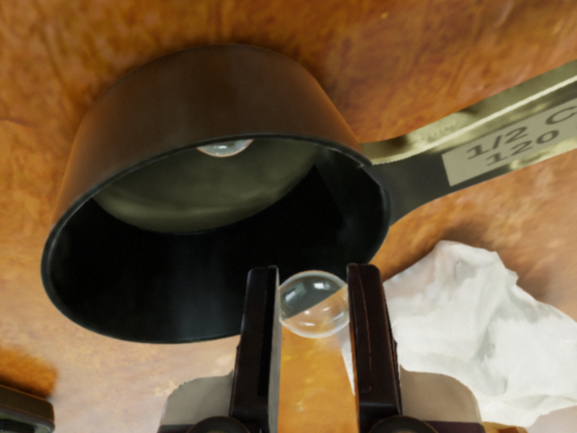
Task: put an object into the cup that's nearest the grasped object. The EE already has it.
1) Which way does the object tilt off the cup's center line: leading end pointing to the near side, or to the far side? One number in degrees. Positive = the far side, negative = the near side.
16
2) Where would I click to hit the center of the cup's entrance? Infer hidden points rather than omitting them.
(220, 263)
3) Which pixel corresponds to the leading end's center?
(314, 293)
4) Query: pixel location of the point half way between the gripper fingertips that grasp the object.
(313, 293)
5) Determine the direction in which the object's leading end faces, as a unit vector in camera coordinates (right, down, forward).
[0.06, -0.63, 0.78]
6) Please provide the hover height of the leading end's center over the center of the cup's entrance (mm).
12.6
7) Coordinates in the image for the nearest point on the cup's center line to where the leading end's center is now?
(227, 310)
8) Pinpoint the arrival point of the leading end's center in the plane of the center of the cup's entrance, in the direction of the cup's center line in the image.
(302, 248)
